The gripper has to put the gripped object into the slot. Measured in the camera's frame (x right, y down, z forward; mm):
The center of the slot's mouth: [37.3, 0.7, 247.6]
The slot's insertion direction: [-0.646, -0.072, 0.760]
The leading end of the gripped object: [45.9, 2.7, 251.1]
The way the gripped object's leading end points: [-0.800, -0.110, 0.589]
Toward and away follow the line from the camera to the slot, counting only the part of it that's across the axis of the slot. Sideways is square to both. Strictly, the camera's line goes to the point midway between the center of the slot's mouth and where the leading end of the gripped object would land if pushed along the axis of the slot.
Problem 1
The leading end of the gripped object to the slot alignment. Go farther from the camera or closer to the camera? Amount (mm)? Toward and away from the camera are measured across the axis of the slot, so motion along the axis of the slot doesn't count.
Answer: Closer, 9.0 mm

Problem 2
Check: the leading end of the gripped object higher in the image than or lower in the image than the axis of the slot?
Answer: Lower

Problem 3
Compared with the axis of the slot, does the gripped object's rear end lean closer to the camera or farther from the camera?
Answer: Farther

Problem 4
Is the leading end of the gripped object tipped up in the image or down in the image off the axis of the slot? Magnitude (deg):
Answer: Up, 1.4°
